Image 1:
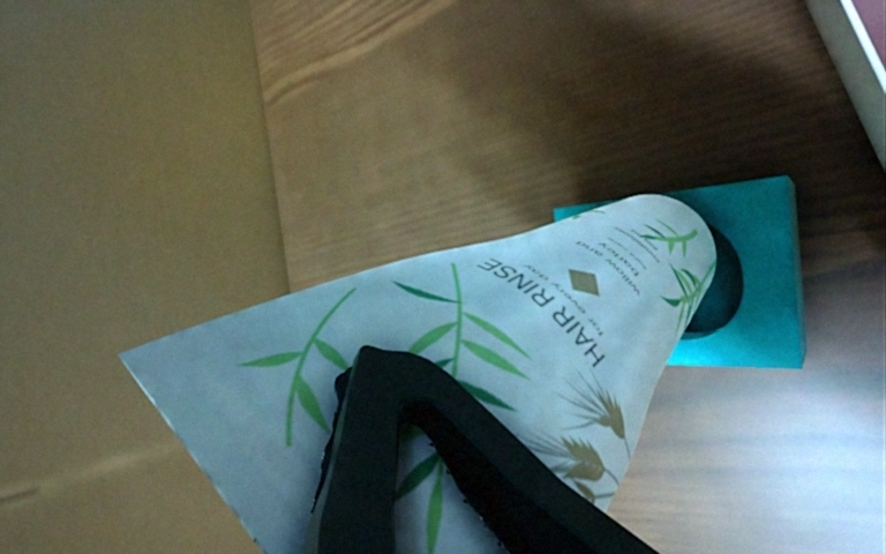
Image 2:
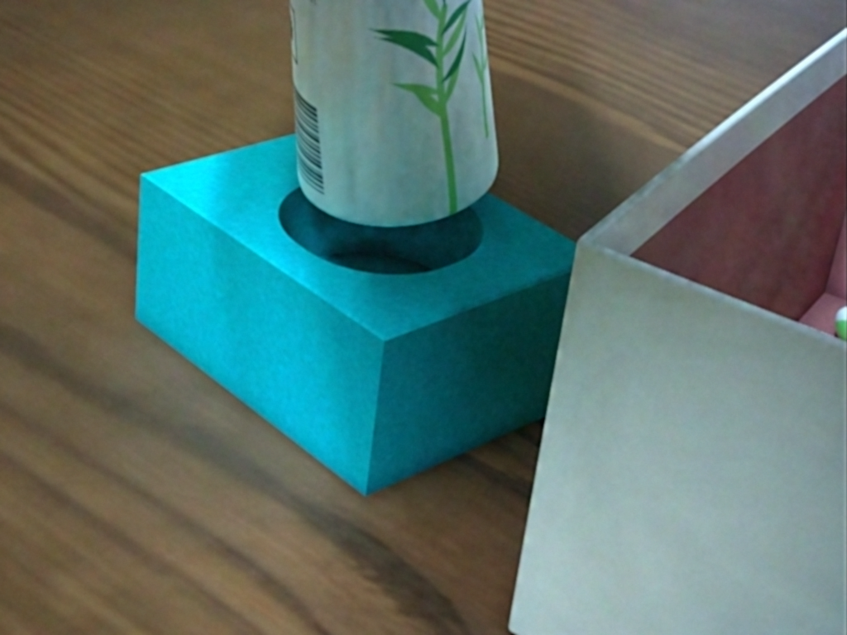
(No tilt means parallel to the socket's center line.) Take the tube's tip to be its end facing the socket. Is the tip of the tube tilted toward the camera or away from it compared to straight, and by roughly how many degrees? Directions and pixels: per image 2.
Away from the camera, 7°
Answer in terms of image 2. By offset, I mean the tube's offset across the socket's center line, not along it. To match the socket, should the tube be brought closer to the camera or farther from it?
Closer
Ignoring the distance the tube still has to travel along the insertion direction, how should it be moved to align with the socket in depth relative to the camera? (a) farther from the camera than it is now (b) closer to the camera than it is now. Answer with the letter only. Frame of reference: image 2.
b
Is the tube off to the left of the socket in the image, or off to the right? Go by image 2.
It's off to the right.
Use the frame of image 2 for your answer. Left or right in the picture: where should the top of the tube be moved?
Right
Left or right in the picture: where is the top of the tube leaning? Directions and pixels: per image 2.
Left
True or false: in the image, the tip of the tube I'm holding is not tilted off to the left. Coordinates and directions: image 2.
True
